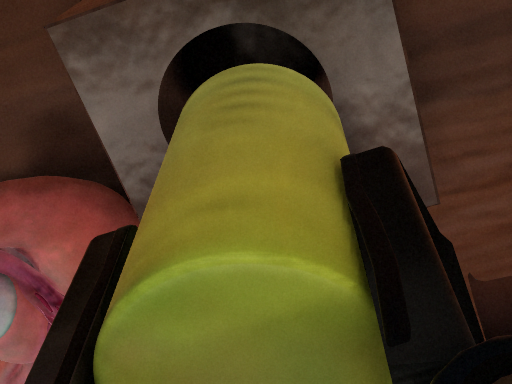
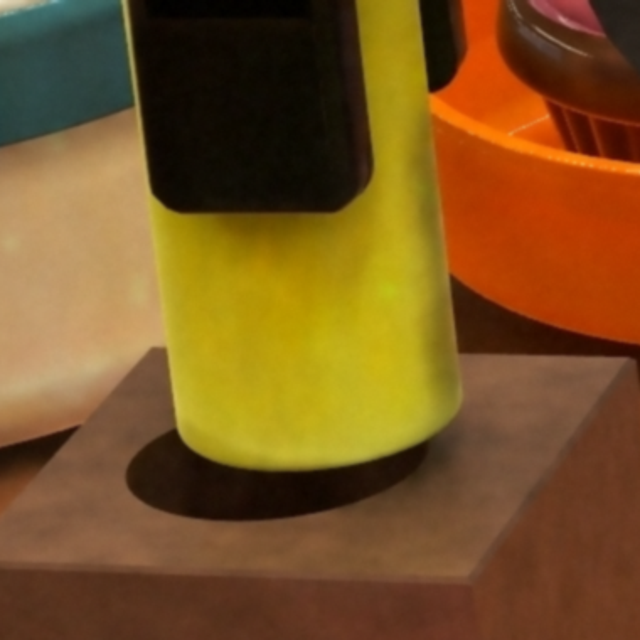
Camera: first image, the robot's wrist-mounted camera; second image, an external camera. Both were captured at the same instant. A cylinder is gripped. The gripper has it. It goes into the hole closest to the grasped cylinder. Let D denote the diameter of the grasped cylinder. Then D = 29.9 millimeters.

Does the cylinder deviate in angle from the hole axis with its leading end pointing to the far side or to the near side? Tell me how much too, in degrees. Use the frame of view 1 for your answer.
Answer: 0°

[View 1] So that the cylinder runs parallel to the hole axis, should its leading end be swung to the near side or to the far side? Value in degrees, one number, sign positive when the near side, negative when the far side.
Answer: 0

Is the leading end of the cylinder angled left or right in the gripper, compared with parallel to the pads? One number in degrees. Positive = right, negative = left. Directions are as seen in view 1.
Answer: 0

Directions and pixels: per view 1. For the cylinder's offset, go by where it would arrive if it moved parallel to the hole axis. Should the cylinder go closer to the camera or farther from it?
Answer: Closer

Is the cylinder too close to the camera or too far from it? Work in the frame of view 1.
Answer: Too far
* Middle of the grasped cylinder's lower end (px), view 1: [259, 144]
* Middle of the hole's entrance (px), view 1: [245, 111]
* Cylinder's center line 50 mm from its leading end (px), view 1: [252, 331]
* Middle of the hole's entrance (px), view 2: [277, 459]
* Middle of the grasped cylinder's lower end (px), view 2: [320, 416]
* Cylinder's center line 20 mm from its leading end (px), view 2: [298, 238]
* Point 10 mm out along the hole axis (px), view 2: [266, 371]
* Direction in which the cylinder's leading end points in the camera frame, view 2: [0.12, 0.92, 0.39]
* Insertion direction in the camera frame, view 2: [0.12, 0.92, 0.38]
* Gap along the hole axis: 4.6 mm
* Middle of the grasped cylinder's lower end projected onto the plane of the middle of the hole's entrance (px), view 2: [325, 456]
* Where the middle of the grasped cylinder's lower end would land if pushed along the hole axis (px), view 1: [259, 134]
